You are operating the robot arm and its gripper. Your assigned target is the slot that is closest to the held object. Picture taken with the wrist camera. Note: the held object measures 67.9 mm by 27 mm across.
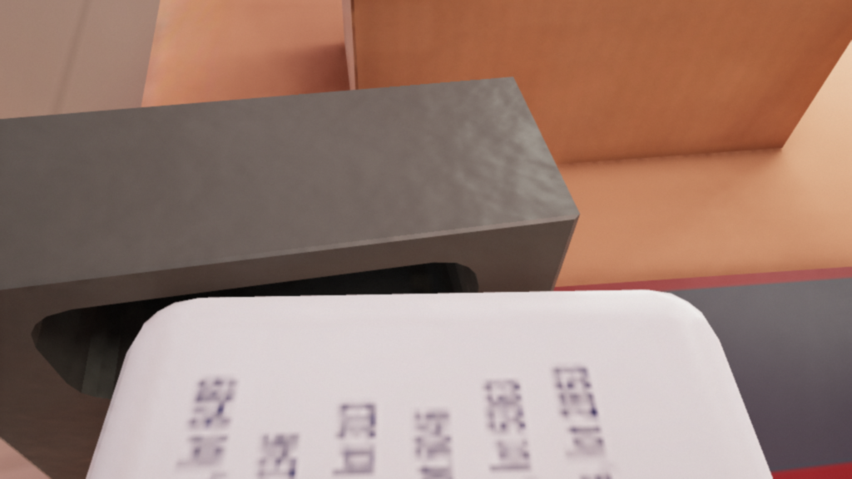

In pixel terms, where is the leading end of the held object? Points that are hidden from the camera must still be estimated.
(424, 327)
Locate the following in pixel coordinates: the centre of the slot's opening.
(275, 334)
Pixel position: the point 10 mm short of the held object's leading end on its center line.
(426, 398)
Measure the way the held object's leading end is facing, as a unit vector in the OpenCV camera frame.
[-0.03, -0.77, 0.64]
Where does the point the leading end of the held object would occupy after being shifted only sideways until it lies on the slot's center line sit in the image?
(278, 419)
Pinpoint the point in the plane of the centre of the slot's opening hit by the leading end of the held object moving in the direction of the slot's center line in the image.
(404, 241)
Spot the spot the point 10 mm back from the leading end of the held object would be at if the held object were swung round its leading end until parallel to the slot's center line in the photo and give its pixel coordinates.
(440, 397)
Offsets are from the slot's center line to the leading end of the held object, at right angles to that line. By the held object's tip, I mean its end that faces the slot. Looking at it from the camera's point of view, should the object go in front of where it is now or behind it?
behind
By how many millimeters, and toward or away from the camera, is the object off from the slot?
20 mm toward the camera.
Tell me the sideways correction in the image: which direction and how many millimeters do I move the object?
Left, 22 mm
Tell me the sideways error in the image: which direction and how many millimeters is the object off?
Right, 22 mm
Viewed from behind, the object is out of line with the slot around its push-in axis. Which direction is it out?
Counterclockwise
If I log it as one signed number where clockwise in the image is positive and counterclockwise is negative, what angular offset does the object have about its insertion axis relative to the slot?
-2°
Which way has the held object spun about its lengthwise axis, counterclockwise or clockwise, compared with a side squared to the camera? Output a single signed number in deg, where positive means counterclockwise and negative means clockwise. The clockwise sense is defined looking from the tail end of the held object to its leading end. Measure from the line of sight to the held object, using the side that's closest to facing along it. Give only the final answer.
-1
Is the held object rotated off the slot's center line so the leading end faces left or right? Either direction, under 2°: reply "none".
right
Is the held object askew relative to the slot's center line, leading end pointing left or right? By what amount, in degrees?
10° right
